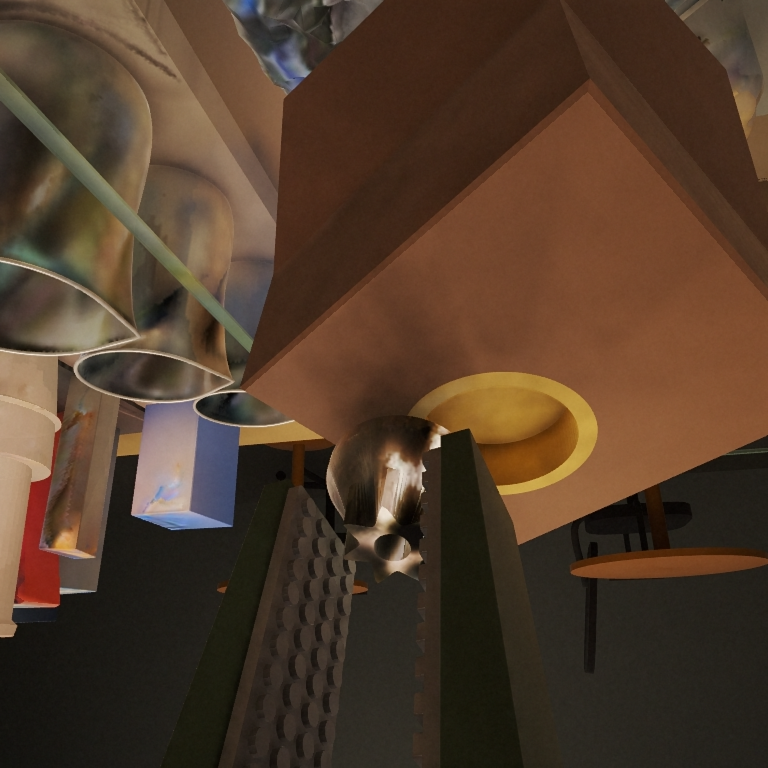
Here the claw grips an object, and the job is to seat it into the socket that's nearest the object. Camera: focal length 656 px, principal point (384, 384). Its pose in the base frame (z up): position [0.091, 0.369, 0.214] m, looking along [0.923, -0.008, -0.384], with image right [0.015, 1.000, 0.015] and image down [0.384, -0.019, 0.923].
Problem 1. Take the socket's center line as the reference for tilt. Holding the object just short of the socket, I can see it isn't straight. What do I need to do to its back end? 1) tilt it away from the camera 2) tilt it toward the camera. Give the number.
1
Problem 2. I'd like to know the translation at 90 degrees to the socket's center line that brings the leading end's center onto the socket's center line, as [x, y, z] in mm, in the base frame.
[-2.9, 17.5, 0.2]
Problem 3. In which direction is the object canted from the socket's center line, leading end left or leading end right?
Right
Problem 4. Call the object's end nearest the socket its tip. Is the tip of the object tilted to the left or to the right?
The tip is tilted to the right.
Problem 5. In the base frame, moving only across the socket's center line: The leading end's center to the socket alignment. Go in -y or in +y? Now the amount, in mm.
+y, 18 mm
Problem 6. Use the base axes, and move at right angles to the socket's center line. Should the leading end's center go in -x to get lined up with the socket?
Yes
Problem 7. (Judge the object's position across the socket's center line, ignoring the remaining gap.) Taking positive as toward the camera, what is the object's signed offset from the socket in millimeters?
-2 mm
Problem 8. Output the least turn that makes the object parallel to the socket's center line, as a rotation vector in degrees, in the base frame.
[-3, 15, 0]
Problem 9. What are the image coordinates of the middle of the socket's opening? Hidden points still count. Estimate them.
(497, 439)
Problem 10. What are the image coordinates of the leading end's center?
(402, 476)
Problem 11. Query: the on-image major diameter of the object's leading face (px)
147 px
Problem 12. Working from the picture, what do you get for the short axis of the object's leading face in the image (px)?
114 px
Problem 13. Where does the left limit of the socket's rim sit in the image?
(419, 439)
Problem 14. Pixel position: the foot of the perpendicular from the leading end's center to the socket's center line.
(500, 471)
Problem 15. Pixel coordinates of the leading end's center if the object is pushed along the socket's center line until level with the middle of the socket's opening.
(403, 445)
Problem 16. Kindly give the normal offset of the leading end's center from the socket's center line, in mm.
18 mm
